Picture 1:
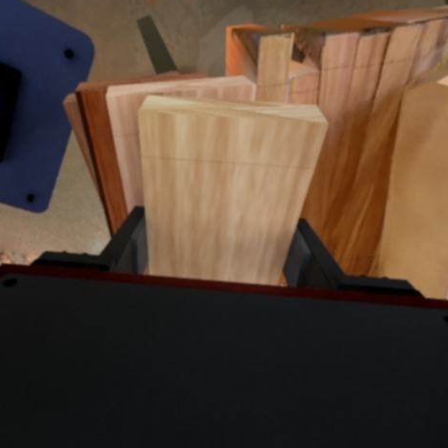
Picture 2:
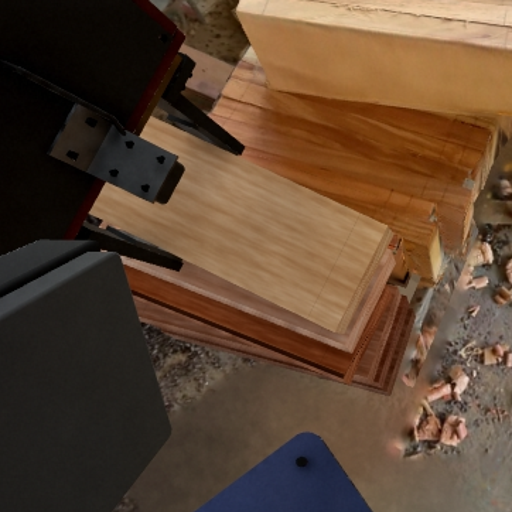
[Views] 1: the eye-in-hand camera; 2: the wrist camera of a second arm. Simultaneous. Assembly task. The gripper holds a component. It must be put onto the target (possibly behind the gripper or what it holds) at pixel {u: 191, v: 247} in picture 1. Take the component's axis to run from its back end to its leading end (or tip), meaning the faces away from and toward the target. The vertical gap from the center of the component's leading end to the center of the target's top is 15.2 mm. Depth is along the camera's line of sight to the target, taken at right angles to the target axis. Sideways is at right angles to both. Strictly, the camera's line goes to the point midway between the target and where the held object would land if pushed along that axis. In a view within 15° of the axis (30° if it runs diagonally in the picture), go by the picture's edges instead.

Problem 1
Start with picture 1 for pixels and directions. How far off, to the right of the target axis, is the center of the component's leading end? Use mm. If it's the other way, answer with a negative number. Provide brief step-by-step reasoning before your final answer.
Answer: Leading end at (213, 259), target at (191, 247)
Gap along the axis ≈ 15.2 mm
Pushed straight on, it lands at (208, 244)
Its miss has a component of 17.6 px to the right
Scale that way ≈ 1.48 px/mm
Offset = 17.6 / 1.48 = 11.9 mm
=> 11.9
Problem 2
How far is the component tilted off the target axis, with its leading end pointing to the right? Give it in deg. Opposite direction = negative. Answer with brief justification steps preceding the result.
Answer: Leading end at (213, 259)
10 mm back along its center line: (212, 271)
If it were straight, that would be at (216, 270)
The difference has a component of 3.8 px to the left
At about 1.62 px/mm, that's 3.8 / 1.62 = 2.3 mm
Its back end leans asin(2.3 / 10) = 13° that way, so its leading end points to the right
=> 13
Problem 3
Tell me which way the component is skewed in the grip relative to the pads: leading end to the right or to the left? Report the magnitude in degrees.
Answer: 0 degrees
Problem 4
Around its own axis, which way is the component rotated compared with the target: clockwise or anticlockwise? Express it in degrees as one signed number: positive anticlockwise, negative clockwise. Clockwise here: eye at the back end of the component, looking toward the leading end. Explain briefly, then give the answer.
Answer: Across its leading end, its midline runs from (156, 254) to (271, 264)
Matched to the target, that would run from (156, 258) to (272, 261)
So it's rolled about 4° clockwise
=> -4
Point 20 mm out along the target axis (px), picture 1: (195, 267)
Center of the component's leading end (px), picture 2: (239, 222)
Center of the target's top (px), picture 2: (239, 246)
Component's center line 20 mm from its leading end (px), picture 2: (224, 213)
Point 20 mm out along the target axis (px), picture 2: (227, 233)
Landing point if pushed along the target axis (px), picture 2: (248, 232)
